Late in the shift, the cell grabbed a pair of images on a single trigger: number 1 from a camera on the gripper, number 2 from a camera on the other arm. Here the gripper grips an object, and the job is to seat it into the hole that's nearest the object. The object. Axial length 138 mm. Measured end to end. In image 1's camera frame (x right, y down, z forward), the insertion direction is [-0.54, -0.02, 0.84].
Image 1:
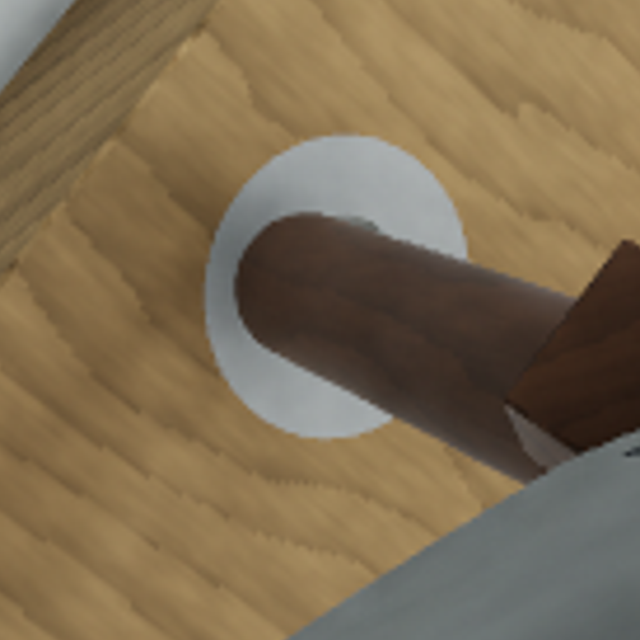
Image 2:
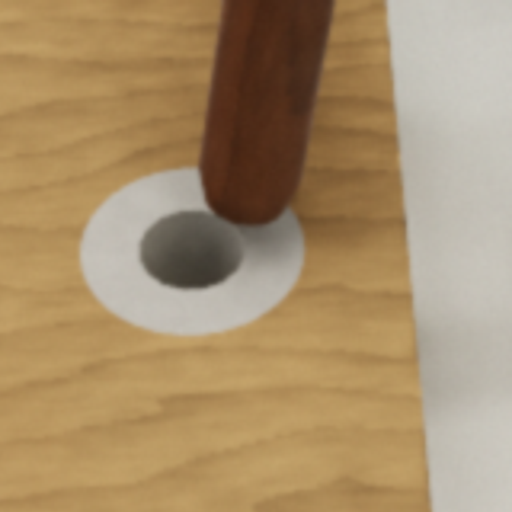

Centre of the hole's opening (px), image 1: (340, 286)
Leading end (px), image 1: (289, 278)
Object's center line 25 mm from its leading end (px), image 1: (398, 325)
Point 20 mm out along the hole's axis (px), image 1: (473, 318)
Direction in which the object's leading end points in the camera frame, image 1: [-0.37, -0.02, 0.93]
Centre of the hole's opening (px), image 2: (192, 249)
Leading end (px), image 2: (245, 201)
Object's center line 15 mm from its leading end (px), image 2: (265, 79)
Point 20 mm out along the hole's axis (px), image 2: (188, 105)
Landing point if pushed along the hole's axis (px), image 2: (245, 225)
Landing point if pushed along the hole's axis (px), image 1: (268, 273)

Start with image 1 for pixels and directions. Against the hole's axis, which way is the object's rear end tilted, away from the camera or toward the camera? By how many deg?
Toward, 10°

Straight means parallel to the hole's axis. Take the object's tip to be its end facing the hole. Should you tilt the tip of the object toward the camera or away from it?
toward

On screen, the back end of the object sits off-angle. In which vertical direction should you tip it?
Up

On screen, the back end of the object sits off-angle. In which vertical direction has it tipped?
Down

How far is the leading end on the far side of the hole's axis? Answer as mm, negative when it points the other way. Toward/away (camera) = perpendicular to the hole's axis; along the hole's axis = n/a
-6.6

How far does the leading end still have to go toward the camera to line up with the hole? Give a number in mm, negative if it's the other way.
-6.6
